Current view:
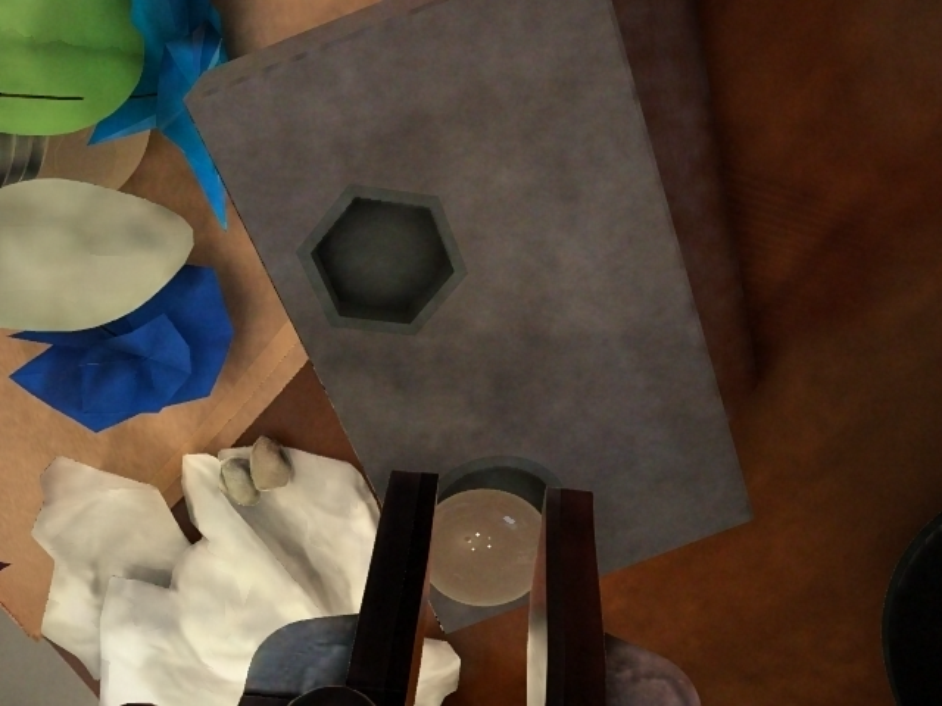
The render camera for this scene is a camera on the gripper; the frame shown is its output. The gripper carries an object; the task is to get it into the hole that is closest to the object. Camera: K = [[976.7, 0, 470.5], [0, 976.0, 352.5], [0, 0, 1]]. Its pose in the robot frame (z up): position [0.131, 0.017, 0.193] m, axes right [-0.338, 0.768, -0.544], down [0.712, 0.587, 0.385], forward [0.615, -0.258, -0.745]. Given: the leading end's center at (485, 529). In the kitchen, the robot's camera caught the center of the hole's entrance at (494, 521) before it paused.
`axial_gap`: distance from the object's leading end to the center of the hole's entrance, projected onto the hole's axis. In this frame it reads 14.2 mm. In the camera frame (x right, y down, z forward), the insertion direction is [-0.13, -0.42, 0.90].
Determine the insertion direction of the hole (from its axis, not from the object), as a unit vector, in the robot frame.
[0.30, -0.58, -0.76]

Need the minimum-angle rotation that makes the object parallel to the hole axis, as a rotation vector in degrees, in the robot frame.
[-7, -8, 3]

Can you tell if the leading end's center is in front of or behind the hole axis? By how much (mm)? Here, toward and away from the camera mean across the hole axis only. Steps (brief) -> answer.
Leading end at (485, 529), hole at (494, 521)
Gap along the axis ≈ 14.2 mm
Pushed straight in, it lands at (473, 478)
Its miss has a component of 46.2 px toward the viewer
Scale that way ≈ 5.02 px/mm
Offset = 46.2 / 5.02 = 9.2 mm
Answer: in front, 9.2 mm

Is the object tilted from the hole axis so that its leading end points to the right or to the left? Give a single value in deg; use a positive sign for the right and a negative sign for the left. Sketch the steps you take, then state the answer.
Leading end at (485, 529)
10 mm back along its center line: (482, 576)
If it were straight, that would be at (495, 570)
The difference has a component of 13.6 px to the left
At about 7.06 px/mm, that's 13.6 / 7.06 = 1.9 mm
Its rear end leans asin(1.9 / 10) = 11° that way, so its leading end points to the right
Answer: +11

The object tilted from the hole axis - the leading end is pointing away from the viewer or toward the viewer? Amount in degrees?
toward, 4°

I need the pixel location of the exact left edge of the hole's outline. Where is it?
(431, 537)
